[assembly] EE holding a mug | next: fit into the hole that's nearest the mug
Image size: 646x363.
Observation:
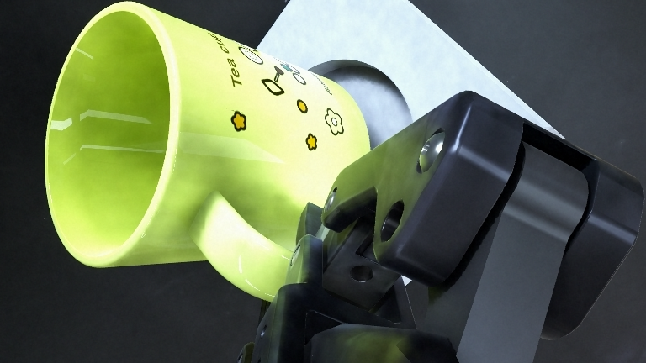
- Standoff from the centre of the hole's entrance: 3.7 mm
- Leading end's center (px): [298, 164]

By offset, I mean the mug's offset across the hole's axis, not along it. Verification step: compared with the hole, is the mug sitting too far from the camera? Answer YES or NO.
YES
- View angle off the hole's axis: 36°
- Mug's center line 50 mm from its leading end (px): [211, 150]
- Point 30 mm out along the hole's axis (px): [286, 143]

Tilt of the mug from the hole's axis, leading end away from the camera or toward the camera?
Toward

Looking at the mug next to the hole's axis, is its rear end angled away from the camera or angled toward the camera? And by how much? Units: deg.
Away, 4°

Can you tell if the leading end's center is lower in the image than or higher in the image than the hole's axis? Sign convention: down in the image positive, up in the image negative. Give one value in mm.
7.9

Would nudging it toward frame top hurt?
No
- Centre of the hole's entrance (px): [328, 153]
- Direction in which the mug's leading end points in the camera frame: [0.64, 0.08, 0.77]

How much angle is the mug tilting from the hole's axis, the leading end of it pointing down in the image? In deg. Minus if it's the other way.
-1
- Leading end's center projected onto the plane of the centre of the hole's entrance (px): [303, 165]
